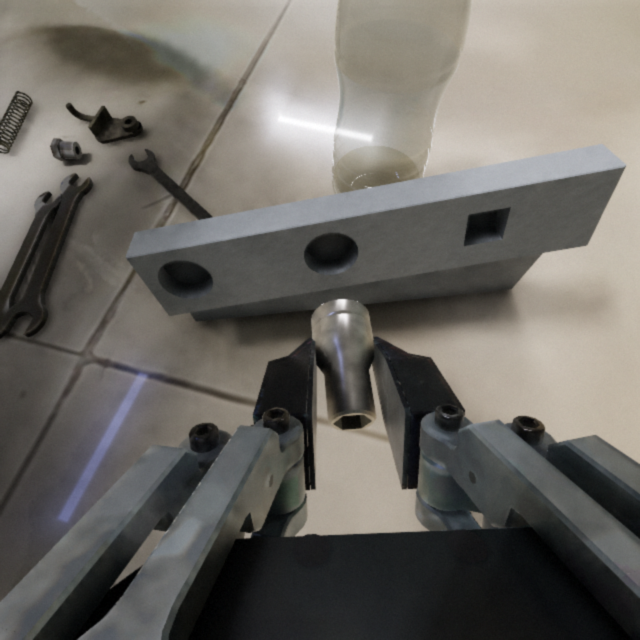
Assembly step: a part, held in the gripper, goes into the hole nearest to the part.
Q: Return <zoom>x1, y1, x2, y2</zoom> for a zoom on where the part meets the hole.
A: <zoom>190, 200, 480, 490</zoom>
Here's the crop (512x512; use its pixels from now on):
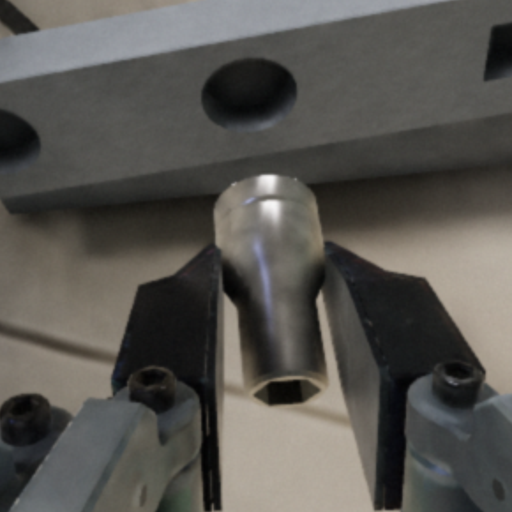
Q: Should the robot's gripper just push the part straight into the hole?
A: Not yet. Move the part 3.5 mm farther from the camera. Then slide it straight in.
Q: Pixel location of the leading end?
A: (264, 201)
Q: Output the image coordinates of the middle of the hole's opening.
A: (249, 97)
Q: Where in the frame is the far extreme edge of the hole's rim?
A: (254, 131)
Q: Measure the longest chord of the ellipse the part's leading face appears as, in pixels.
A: 97 px
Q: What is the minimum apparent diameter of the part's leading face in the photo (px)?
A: 60 px
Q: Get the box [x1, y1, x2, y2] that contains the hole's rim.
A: [201, 57, 297, 132]
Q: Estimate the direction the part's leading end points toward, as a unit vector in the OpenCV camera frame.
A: [-0.06, -0.79, 0.61]
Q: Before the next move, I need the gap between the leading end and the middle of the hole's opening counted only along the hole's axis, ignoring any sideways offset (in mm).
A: 37.0 mm
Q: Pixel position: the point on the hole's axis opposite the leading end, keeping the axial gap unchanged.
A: (265, 211)
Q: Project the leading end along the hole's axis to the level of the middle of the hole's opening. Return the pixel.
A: (247, 86)
